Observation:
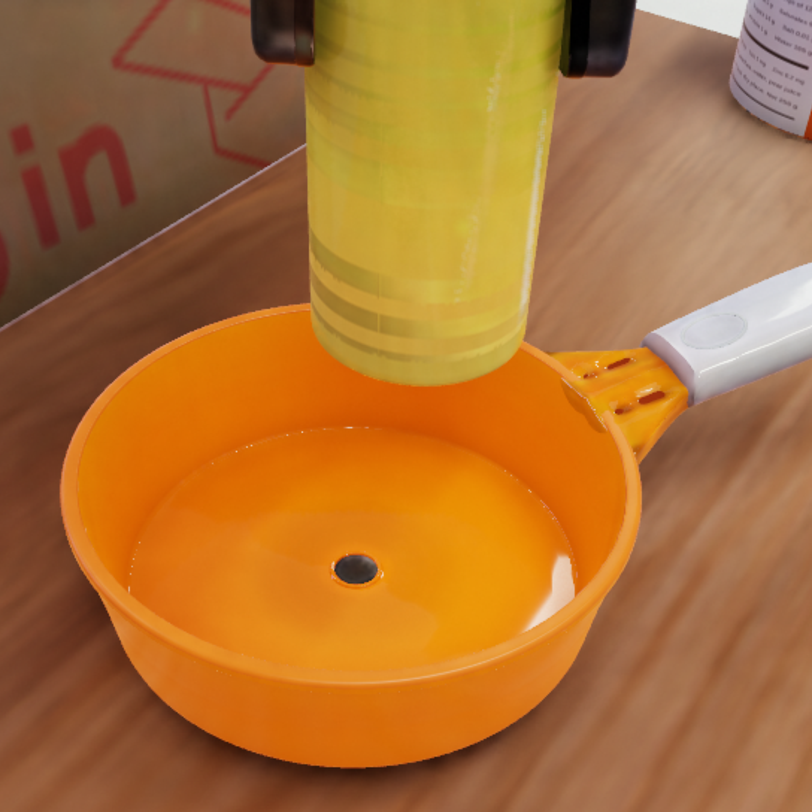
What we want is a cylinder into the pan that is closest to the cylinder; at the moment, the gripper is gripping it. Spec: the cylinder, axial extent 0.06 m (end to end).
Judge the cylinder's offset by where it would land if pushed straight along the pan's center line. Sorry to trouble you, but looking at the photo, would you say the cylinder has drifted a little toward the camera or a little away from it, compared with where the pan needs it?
toward
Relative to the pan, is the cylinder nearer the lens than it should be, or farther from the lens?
Nearer
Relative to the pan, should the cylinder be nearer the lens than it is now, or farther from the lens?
Farther
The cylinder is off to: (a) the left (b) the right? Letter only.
b
